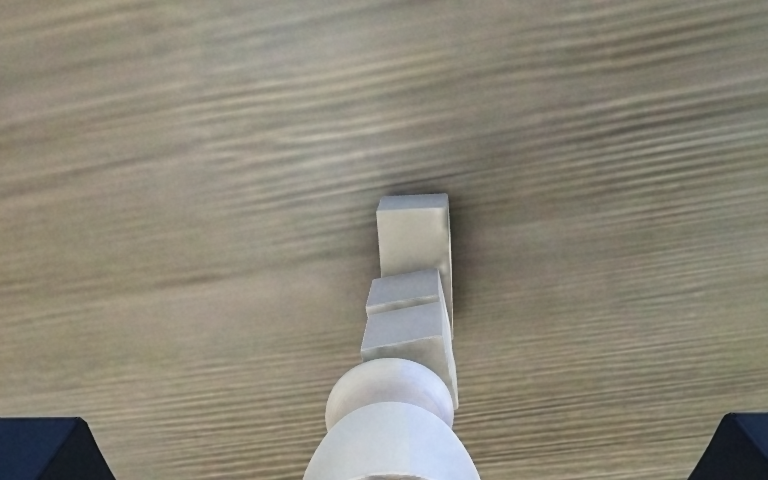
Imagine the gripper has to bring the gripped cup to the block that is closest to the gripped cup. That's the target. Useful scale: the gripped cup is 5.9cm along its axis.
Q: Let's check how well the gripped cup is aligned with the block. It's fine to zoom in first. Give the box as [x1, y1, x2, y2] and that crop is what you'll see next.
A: [250, 230, 500, 480]
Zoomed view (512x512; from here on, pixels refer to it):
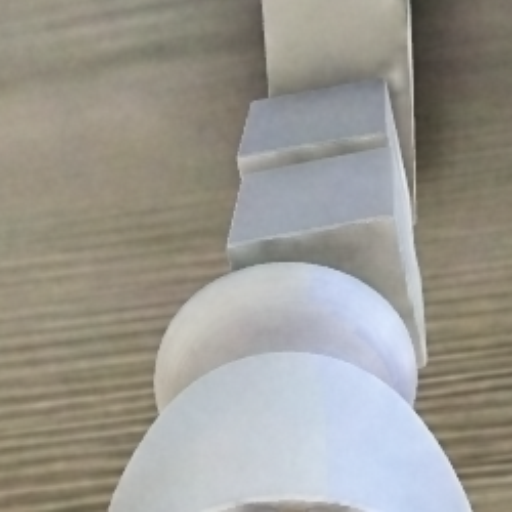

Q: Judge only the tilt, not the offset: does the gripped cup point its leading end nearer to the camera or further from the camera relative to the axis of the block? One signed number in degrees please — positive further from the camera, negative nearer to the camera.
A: +1

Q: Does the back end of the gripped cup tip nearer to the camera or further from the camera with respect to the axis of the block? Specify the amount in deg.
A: nearer, 1°

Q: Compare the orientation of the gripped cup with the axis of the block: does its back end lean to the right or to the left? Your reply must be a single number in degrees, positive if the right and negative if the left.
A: +4

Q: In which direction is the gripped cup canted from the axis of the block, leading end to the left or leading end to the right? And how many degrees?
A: left, 4°

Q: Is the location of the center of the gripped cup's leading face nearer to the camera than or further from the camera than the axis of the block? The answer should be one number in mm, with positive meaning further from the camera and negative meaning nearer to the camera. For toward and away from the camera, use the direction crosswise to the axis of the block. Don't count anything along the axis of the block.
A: +2.6

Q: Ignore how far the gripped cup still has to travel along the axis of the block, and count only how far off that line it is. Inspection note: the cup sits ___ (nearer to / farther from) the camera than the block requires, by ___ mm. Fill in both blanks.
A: Farther from, 2.6 mm

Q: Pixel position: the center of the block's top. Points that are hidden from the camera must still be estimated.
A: (327, 310)

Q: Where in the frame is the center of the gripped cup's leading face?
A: (285, 375)

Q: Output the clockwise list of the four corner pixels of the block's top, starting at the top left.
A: (221, 248), (394, 217), (430, 371), (263, 398)

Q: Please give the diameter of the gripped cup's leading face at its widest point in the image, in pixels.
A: 260 px

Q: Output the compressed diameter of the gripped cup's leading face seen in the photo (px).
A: 223 px

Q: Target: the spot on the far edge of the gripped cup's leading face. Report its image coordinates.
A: (279, 485)

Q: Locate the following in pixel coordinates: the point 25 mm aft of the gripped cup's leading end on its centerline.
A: (288, 481)

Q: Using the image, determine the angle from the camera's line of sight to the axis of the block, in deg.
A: 31°

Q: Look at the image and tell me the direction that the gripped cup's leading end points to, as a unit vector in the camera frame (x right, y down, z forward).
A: [0.00, -0.31, 0.95]

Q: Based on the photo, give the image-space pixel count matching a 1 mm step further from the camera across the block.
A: 5.2

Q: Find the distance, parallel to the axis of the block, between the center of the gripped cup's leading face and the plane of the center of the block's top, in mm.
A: 15.7 mm

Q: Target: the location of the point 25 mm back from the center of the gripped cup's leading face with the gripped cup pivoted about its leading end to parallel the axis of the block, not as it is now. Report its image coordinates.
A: (276, 481)

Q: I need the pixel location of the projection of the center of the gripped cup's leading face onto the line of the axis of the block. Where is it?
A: (324, 364)

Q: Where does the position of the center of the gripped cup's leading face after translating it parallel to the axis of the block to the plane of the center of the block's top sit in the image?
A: (290, 321)
